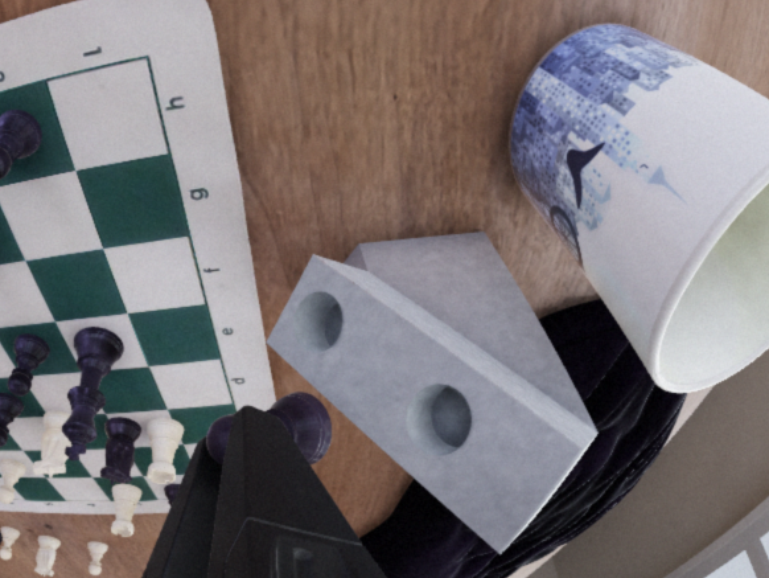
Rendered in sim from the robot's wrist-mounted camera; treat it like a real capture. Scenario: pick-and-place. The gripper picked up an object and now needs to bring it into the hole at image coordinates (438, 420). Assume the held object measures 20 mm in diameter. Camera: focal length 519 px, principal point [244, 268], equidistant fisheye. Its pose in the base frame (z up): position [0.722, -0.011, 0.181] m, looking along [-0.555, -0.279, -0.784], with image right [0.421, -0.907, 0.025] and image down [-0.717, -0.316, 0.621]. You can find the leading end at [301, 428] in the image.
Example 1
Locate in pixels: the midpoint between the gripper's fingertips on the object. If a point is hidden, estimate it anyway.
[239, 431]

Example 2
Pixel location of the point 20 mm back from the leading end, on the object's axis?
[249, 438]

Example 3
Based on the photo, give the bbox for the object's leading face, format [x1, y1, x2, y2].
[272, 391, 332, 465]

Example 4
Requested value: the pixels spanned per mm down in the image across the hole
3.4

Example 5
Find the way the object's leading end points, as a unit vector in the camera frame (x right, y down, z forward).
[0.69, 0.12, 0.71]

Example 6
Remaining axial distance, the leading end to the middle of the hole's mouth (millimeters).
33 mm

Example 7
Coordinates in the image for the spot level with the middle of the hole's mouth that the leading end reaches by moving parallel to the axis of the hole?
[365, 421]

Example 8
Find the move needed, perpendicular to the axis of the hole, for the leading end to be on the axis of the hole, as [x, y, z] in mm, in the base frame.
[20.0, -10.1, 11.1]

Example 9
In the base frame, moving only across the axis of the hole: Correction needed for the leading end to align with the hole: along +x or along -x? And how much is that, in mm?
20 mm +x

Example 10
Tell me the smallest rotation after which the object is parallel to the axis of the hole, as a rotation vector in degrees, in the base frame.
[-3, 1, -1]

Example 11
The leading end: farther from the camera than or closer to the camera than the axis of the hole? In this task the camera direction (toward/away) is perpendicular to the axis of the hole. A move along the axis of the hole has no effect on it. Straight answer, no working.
Farther

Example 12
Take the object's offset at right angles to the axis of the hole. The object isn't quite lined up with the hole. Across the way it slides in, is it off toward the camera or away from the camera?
away

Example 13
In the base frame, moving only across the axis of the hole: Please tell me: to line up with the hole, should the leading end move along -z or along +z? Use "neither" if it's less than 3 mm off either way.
+z

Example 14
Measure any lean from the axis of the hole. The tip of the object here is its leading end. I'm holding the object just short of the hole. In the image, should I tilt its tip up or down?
Down

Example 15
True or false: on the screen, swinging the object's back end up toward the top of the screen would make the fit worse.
False

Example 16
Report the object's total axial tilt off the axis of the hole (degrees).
3
